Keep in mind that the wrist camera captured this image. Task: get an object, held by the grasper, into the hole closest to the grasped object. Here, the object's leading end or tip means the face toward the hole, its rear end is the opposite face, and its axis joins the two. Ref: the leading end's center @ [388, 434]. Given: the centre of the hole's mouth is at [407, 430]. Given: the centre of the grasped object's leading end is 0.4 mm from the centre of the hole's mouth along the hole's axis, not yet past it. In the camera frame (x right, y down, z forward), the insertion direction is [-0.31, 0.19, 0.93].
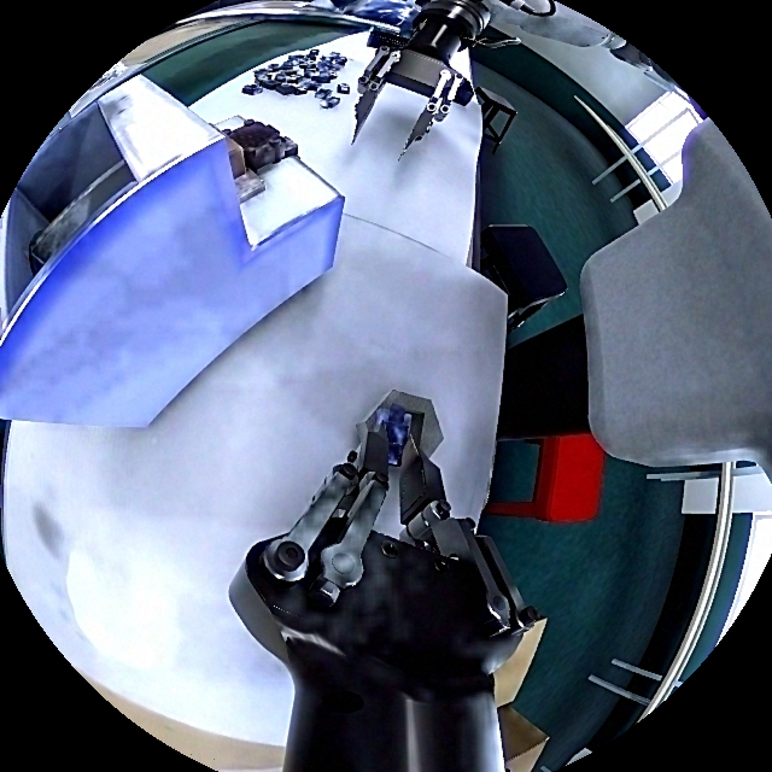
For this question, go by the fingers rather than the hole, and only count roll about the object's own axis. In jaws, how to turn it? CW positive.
+16.6°
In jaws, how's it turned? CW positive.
-16.6°
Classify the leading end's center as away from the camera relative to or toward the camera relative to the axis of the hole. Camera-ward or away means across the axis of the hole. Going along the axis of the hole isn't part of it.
Toward
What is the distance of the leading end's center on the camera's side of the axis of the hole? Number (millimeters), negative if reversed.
12.4
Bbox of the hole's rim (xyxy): [388, 405, 424, 454]
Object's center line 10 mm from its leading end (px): [394, 433]
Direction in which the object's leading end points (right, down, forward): [-0.32, 0.20, 0.93]
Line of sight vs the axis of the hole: 22.4°
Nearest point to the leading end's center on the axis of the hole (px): [407, 430]
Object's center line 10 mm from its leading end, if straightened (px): [394, 433]
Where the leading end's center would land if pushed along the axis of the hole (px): [388, 434]
